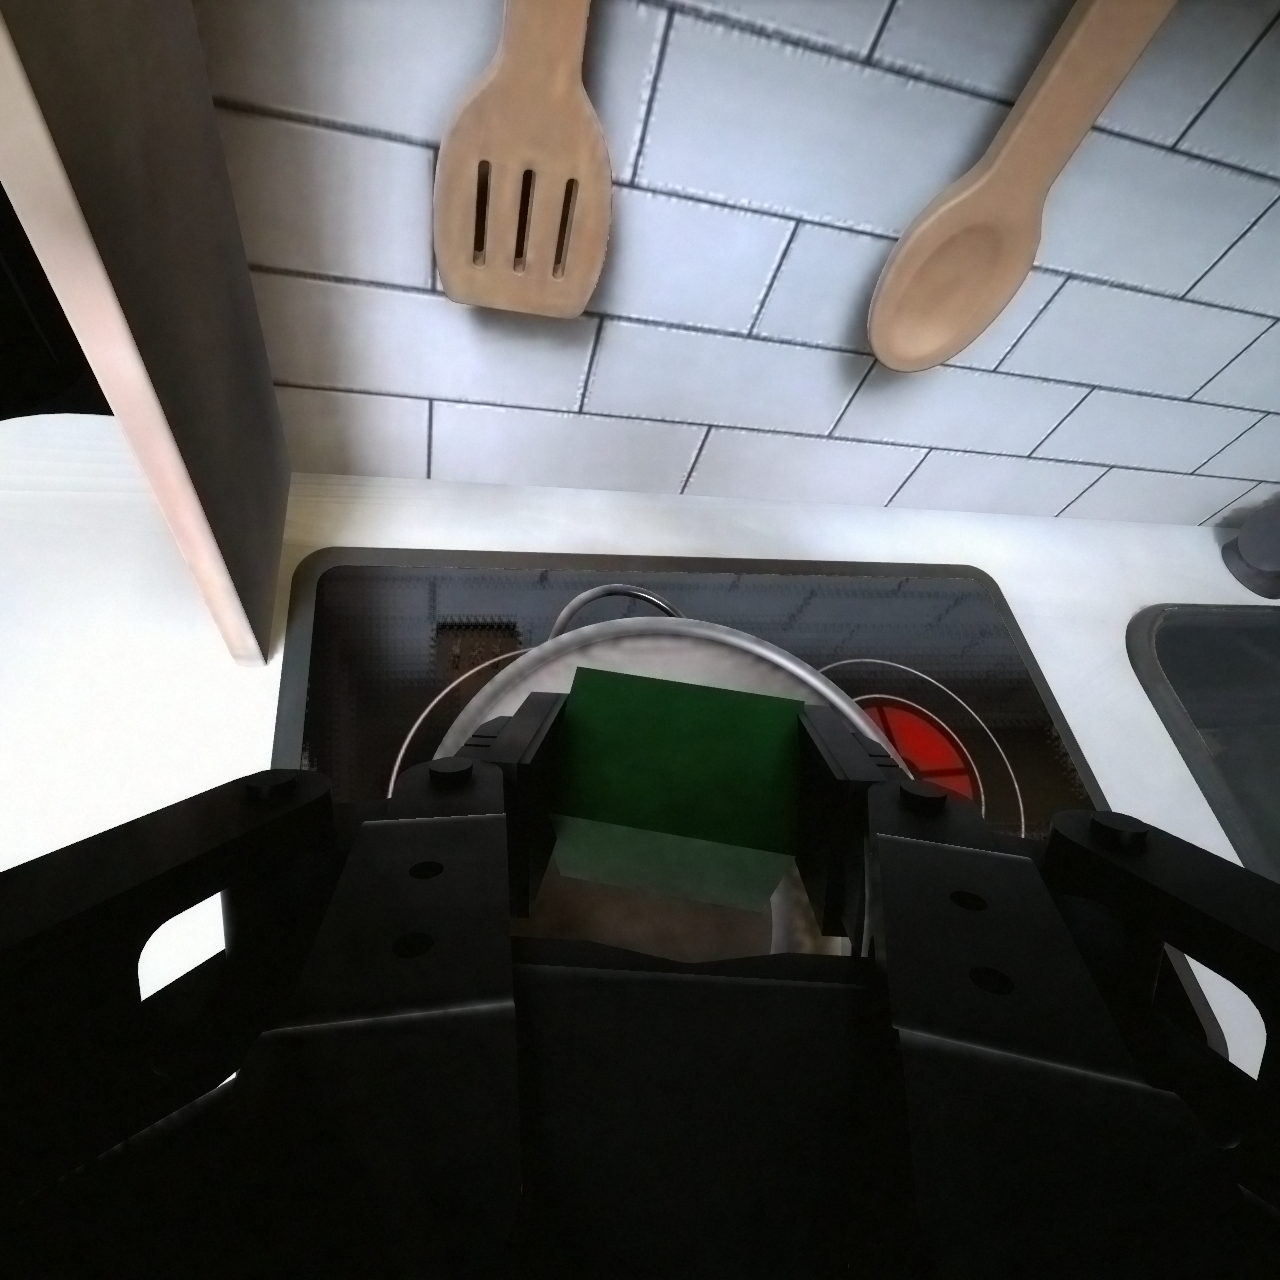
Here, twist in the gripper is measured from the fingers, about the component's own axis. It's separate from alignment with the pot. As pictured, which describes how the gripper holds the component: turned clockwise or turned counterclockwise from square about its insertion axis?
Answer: It's held turned clockwise from square.

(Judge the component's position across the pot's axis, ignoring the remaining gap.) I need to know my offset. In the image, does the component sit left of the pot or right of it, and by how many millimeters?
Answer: Left of it, 10.2 mm

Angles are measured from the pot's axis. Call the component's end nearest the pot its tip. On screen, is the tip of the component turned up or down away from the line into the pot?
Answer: down

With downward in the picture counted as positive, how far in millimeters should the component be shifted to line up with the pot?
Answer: +2.1 mm

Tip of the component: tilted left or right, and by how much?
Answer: Right by 15°

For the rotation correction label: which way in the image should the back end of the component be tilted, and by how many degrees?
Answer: Right, 15°

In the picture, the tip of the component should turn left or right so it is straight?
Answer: left
